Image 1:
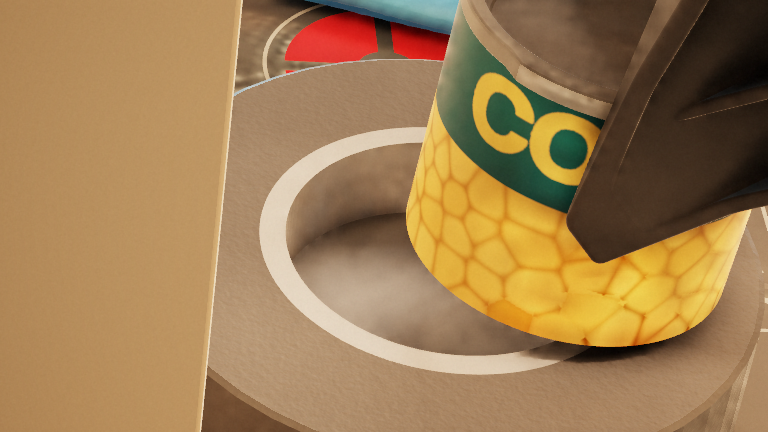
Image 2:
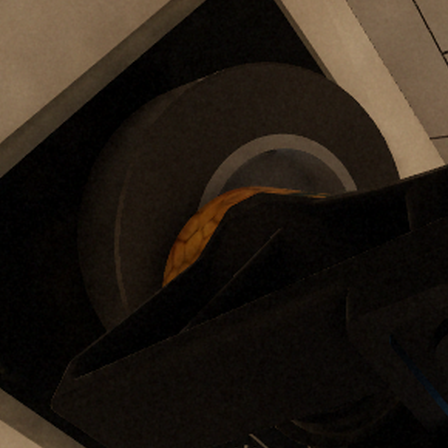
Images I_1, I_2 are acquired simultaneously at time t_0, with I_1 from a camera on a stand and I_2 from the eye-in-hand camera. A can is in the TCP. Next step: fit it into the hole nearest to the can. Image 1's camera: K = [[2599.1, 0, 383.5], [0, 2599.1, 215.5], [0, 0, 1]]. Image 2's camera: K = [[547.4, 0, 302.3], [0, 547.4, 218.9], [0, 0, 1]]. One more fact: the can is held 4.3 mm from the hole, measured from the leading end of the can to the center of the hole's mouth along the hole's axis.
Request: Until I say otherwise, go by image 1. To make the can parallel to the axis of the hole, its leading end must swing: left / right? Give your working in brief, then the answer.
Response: Leading end at (565, 242)
50 mm back along its center line: (624, 32)
If it were straight, that would be at (607, 37)
The difference has a component of 16.5 px right
At about 5.36 px/mm, that's 16.5 / 5.36 = 3.1 mm
Its rear end leans asin(3.1 / 50) = 4° that way, so its leading end points left
Answer: right

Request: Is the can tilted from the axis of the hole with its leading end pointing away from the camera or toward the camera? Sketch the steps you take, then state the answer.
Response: Leading end at (565, 242)
50 mm back along its center line: (624, 32)
If it were straight, that would be at (607, 37)
The difference has a component of 8.3 px away from the camera
At about 2.99 px/mm, that's 8.3 / 2.99 = 2.8 mm
Its rear end leans asin(2.8 / 50) = 3° that way, so its leading end points toward the camera
Answer: toward

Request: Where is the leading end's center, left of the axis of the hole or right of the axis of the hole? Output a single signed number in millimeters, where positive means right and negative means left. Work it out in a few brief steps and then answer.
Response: Leading end at (565, 242), hole at (450, 243)
Gap along the axis ≈ 4.3 mm
Pushed straight in, it lands at (562, 259)
Its miss has a component of 112.9 px right
Scale that way ≈ 5.01 px/mm
Offset = 112.9 / 5.01 = 22.5 mm
Answer: 22.5

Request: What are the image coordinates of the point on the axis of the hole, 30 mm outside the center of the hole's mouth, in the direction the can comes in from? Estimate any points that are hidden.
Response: (470, 124)

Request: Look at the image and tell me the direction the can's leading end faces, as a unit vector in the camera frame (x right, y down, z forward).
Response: [-0.18, 0.79, 0.58]

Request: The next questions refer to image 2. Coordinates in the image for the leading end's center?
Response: (253, 280)

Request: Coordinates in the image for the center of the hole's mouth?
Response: (289, 238)

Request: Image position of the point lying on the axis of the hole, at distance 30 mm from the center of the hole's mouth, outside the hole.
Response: (343, 243)

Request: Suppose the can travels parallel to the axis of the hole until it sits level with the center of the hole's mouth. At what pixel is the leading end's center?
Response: (246, 279)
